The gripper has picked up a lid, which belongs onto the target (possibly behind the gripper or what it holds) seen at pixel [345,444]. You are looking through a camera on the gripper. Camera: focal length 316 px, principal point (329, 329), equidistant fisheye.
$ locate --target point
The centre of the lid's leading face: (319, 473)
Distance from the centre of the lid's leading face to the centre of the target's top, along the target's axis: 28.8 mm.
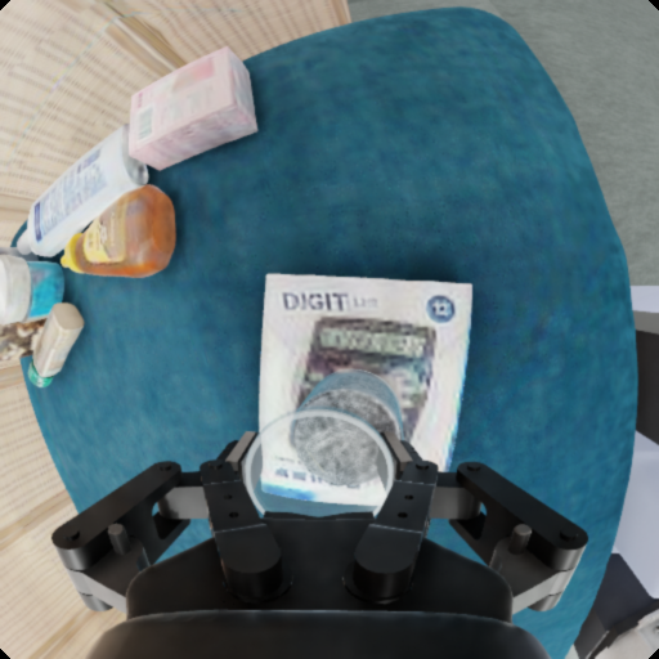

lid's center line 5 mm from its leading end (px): (319, 478)
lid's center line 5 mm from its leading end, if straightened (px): (316, 479)
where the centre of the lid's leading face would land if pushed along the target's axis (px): (330, 442)
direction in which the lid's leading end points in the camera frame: [-0.02, -0.02, 1.00]
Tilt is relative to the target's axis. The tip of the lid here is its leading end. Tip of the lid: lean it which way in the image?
Right
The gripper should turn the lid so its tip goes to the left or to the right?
So the tip goes to the right.
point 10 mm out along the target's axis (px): (342, 453)
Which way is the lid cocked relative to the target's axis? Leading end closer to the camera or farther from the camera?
farther
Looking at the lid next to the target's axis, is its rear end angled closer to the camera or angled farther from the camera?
closer
